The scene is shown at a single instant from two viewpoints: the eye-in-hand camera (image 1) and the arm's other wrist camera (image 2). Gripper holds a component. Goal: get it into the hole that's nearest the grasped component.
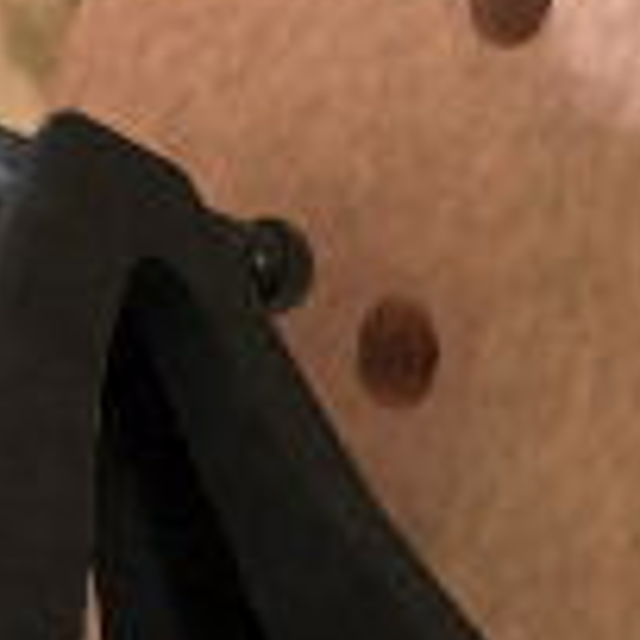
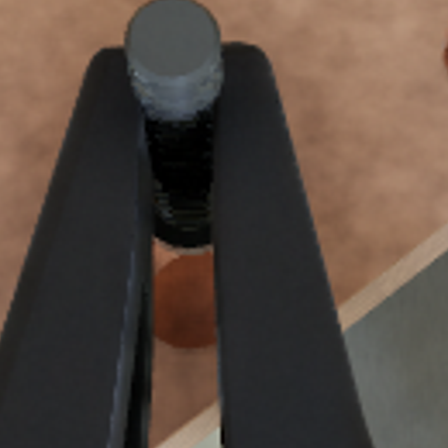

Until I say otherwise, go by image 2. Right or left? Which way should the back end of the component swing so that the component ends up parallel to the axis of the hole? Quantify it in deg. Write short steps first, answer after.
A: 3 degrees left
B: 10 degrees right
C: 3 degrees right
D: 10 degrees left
Leading end at x=190, y=208
30 mm back along its center line: x=178, y=94
If it were straight, that would be at x=157, y=141
The difference has a component of 20.9 px right
At about 15.27 px/mm, that's 20.9 / 15.27 = 1.4 mm
Its back end leans asin(1.4 / 30) = 3° that way, so its leading end points left
So: A
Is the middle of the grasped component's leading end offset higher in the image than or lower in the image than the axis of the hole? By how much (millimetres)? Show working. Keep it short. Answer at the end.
Leading end at x=190, y=208, hole at x=190, y=289
Gap along the axis ≈ 12.2 mm
Pushed straight in, it lands at x=200, y=228
Its miss has a component of 60.7 px up in the image
Scale that way ≈ 11.27 px/mm
Offset = 60.7 / 11.27 = 5.4 mm
So: higher, 5.4 mm
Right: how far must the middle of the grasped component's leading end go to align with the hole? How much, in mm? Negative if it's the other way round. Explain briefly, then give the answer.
Leading end at x=190, y=208, hole at x=190, y=289
Gap along the axis ≈ 12.2 mm
Pushed straight in, it lands at x=200, y=228
Its miss has a component of 10.3 px right
Scale that way ≈ 11.33 px/mm
Offset = 10.3 / 11.33 = 0.9 mm
So: -0.9
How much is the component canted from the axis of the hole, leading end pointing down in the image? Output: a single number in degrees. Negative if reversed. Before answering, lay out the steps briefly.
Leading end at x=190, y=208
30 mm back along its center line: x=178, y=94
If it were straight, that would be at x=157, y=141
The difference has a component of 46.6 px up in the image
At about 15.02 px/mm, that's 46.6 / 15.02 = 3.1 mm
Its back end leans asin(3.1 / 30) = 6° that way, so its leading end points down in the image
So: +6
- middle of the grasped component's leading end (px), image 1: x=290, y=275
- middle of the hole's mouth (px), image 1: x=396, y=353
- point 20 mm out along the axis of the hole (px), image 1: x=238, y=321
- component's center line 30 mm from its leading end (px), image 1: x=34, y=175
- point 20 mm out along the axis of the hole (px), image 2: x=172, y=263
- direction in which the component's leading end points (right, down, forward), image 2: [0.09, 0.28, 0.96]
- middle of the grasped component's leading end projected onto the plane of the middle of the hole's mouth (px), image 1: x=383, y=295
